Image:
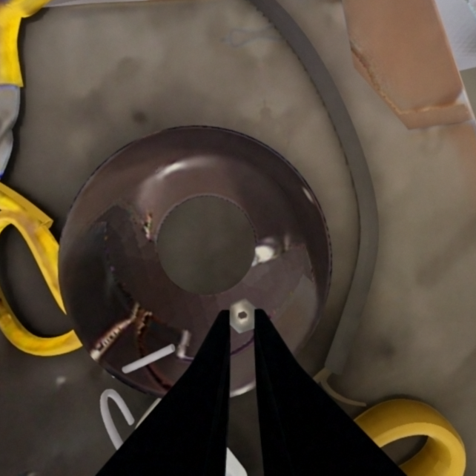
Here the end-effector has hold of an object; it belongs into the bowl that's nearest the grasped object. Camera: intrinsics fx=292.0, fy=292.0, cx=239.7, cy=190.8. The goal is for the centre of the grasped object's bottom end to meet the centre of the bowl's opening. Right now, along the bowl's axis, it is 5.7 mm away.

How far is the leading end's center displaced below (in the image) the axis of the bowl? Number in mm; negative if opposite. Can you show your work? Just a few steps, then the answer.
Leading end at [242, 313], bowl at [196, 260]
Gap along the axis ≈ 5.7 mm
Pushed straight in, it lands at [241, 307]
Its miss has a component of 47.6 px down in the image
Scale that way ≈ 2.67 px/mm
Offset = 47.6 / 2.67 = 17.8 mm
Answer: +17.8
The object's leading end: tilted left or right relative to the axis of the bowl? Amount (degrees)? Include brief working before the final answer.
Leading end at [242, 313]
10 mm back along its center line: [243, 322]
If it were straight, that would be at [243, 324]
The difference has a component of 0.2 px left
At about 3.06 px/mm, that's 0.2 / 3.06 = 0.1 mm
Its rear end leans asin(0.1 / 10) = 1° that way, so its leading end points right
Answer: Right, 1 deg
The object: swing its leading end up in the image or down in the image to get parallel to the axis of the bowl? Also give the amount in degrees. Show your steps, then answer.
Leading end at [242, 313]
10 mm back along its center line: [243, 322]
If it were straight, that would be at [243, 324]
The difference has a component of 2.0 px up in the image
At about 3.14 px/mm, that's 2.0 / 3.14 = 0.6 mm
Its rear end leans asin(0.6 / 10) = 3° that way, so its leading end points down in the image
Answer: Up, 3 deg
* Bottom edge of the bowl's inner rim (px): [195, 400]
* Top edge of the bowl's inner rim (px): [197, 127]
